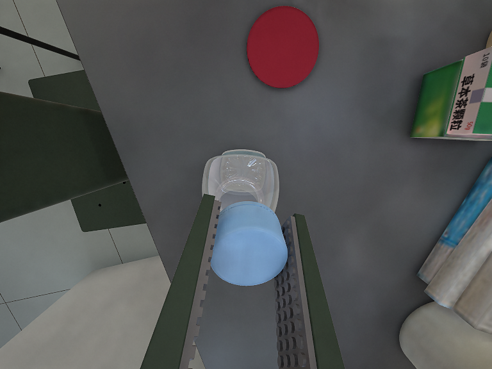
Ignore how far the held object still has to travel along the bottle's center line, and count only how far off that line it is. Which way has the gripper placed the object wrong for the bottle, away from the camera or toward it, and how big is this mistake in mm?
Away from the camera, 1 mm.
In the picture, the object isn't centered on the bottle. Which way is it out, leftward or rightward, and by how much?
Rightward, 5 mm
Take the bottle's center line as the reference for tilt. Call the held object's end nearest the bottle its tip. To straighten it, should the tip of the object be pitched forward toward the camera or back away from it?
The tip should be pitched back away from the camera.
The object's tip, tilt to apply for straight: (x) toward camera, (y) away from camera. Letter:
y
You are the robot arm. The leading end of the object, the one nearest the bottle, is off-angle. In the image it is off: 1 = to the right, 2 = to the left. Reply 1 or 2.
2
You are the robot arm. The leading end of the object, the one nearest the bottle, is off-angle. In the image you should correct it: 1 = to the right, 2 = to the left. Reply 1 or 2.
1
